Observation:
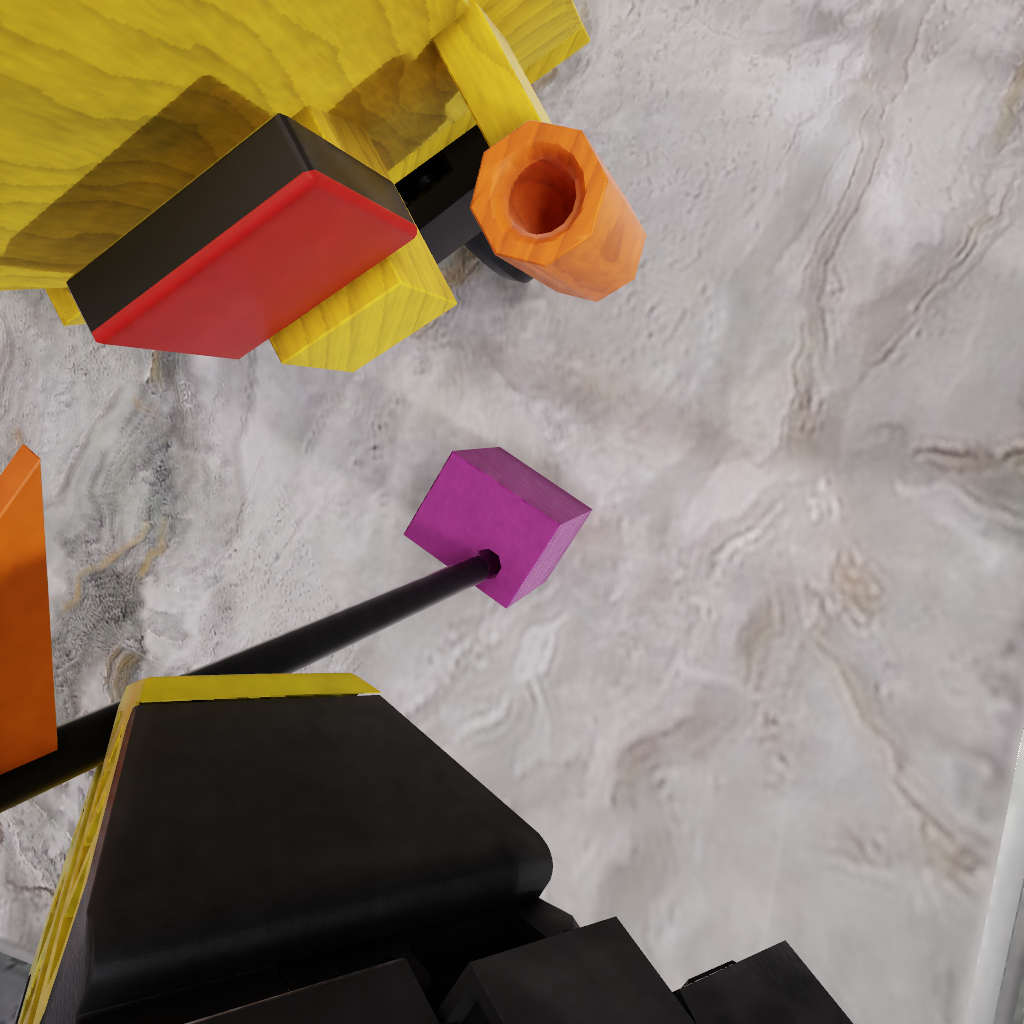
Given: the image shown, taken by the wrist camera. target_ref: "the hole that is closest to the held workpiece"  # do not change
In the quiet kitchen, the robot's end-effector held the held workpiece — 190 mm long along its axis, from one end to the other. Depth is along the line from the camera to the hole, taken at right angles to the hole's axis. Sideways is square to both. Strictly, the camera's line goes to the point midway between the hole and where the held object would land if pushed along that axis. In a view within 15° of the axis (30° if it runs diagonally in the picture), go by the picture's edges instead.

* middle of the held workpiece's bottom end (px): [479, 568]
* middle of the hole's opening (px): [486, 564]
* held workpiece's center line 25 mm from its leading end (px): [439, 585]
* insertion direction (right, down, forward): [0.30, -0.10, 0.95]
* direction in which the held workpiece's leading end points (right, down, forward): [0.41, -0.14, 0.90]
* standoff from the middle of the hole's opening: 2 mm
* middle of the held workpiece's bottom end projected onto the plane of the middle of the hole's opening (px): [481, 567]
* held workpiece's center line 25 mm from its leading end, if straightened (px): [449, 582]
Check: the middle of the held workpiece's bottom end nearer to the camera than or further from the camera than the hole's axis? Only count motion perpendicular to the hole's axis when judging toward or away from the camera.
further
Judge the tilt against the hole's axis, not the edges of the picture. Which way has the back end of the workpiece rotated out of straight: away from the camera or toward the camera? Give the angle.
Away from the camera, 8°
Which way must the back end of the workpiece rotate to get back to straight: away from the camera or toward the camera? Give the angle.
Toward the camera, 8°
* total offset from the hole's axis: 2 mm
